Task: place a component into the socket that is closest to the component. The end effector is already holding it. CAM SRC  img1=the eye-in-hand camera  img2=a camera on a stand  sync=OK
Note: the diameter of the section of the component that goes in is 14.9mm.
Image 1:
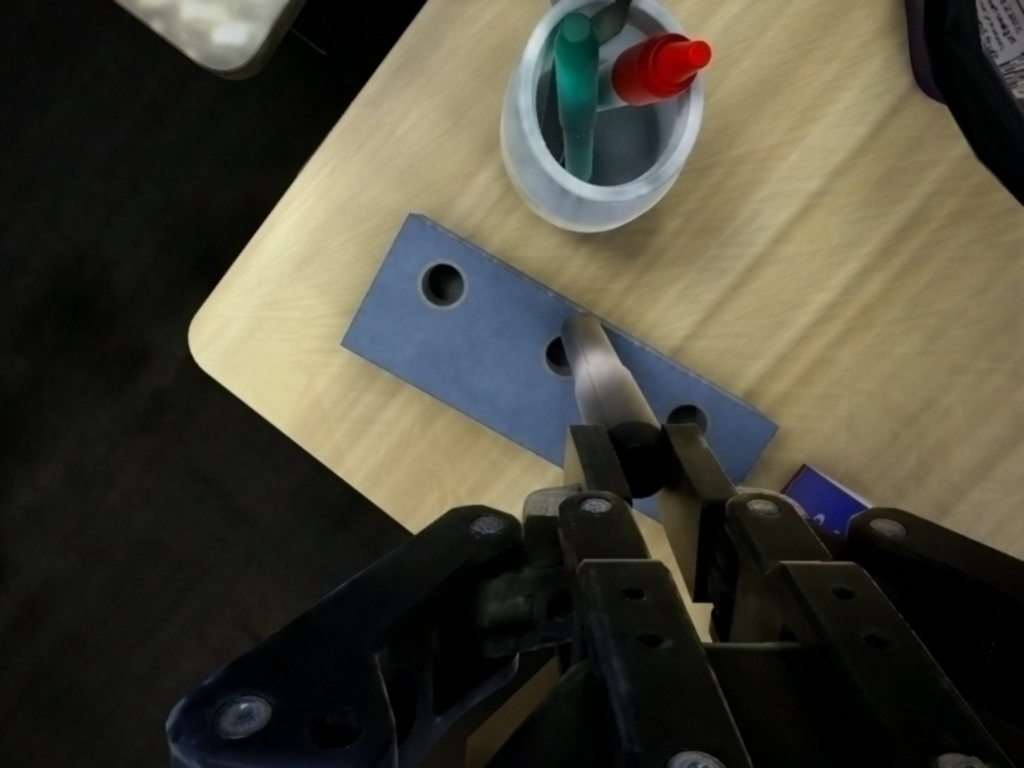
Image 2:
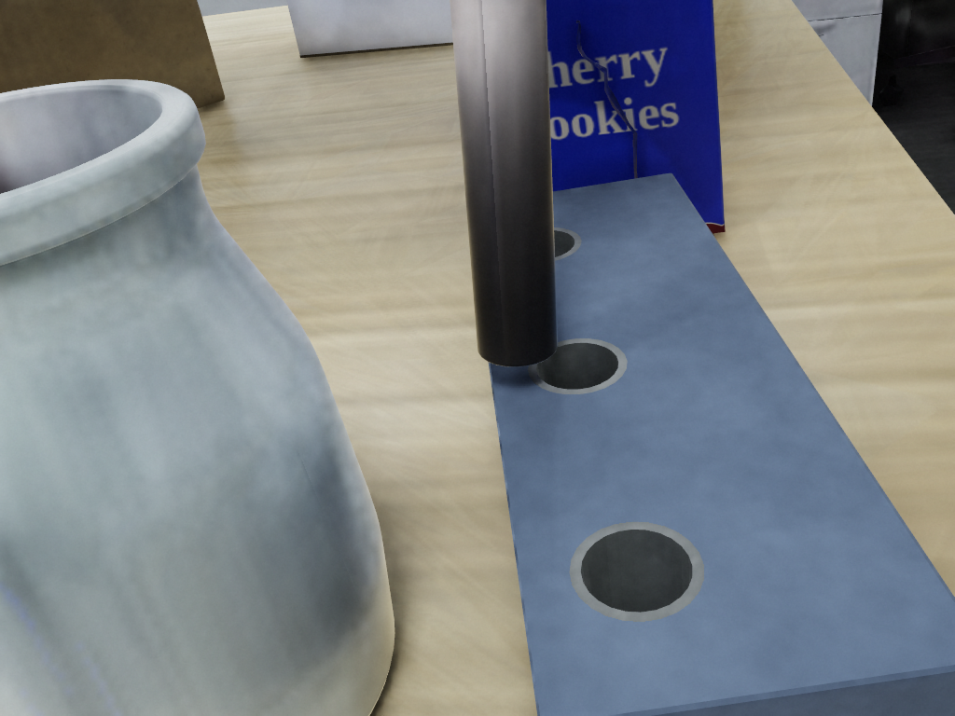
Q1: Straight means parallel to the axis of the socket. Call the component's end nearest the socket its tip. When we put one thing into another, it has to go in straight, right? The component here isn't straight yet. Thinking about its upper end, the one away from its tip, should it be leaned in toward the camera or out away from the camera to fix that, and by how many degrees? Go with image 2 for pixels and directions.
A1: In toward the camera, 5.9 degrees.
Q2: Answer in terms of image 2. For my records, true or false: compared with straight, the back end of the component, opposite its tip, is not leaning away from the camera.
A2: False
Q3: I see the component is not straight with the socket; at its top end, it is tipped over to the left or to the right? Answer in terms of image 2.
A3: It is tipped to the right.
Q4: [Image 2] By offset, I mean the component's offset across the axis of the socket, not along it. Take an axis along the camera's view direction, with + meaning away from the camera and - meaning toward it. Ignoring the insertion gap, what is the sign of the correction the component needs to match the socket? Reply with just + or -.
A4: +
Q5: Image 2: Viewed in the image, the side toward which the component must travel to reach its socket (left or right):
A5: Right
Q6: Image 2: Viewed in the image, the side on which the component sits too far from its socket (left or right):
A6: Left
